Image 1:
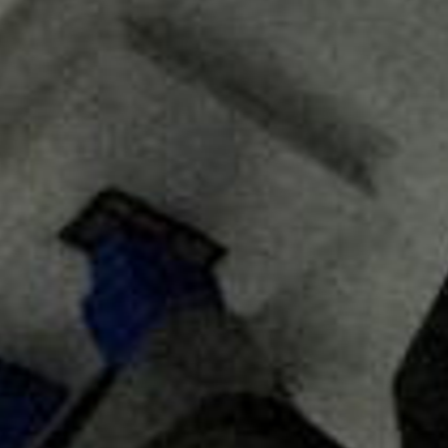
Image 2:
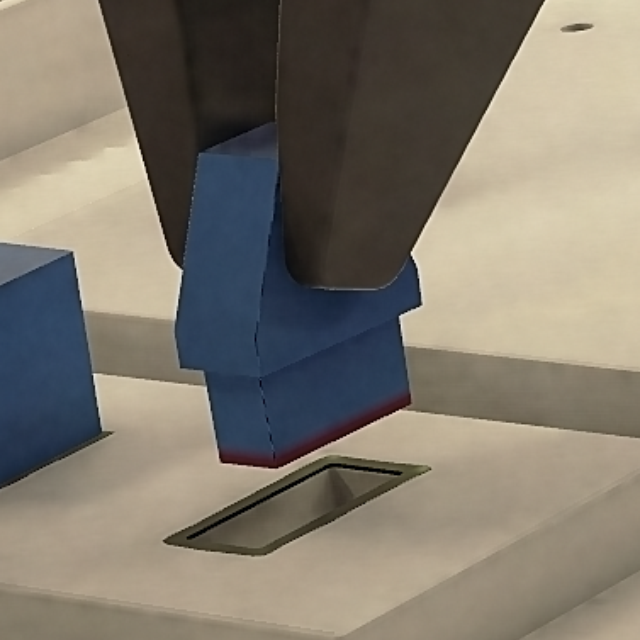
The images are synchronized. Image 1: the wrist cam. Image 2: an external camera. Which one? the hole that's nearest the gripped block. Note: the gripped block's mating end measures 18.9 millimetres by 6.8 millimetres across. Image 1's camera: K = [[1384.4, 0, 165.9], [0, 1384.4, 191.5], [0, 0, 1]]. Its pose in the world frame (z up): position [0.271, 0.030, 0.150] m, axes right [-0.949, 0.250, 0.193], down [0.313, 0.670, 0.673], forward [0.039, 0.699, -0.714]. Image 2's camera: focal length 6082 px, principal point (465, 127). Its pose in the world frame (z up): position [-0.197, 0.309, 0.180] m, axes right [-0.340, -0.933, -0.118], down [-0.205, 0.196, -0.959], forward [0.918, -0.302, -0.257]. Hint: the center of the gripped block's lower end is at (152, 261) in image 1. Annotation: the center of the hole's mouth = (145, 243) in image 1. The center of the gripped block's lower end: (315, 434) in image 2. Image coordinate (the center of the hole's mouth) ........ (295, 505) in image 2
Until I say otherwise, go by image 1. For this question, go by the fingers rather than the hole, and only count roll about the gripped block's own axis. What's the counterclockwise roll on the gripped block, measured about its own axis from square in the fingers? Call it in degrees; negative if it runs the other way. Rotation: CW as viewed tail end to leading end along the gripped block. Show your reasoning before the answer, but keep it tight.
Across its leading end, its midline runs from (136, 276) to (169, 247)
Square in the fingers, that would run from (136, 276) to (168, 247)
So it's rolled about 0°
Final answer: 0

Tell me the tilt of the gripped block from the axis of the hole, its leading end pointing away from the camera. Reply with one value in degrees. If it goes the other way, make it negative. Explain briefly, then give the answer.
If it were straight, the gripped block would be seen about 47° from end-on
It's seen about 48° from end-on
Its tail end leans 48 - 47 = 1° farther from the camera, so its leading end points closer to the camera
Final answer: -1

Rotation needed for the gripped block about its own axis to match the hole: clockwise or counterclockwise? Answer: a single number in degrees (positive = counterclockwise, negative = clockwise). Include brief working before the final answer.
Across its leading end, its midline runs from (136, 276) to (169, 247)
Matched to the hole, that would run from (136, 276) to (168, 247)
So it's rolled about 1° clockwise
Final answer: 1

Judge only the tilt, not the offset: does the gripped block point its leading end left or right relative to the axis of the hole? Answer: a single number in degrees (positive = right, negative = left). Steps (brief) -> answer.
Leading end at (152, 261)
10 mm back along its center line: (165, 316)
If it were straight, that would be at (166, 315)
The difference has a component of 1.2 px left
At about 7.58 px/mm, that's 1.2 / 7.58 = 0.2 mm
Its tail end leans asin(0.2 / 10) = 1° that way, so its leading end points right
Final answer: 1

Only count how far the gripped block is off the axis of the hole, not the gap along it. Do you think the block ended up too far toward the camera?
Yes

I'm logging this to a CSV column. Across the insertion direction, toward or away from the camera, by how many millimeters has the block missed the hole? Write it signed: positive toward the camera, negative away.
2.5
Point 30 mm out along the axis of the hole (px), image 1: (189, 410)
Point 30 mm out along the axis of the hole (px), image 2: (251, 172)
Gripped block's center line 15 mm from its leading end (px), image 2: (291, 267)
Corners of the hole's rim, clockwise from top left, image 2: (181, 538), (330, 462), (407, 471), (258, 549)
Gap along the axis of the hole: 6.1 mm
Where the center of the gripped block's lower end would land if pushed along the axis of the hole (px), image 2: (324, 500)
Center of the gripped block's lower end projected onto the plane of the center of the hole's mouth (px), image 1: (144, 231)
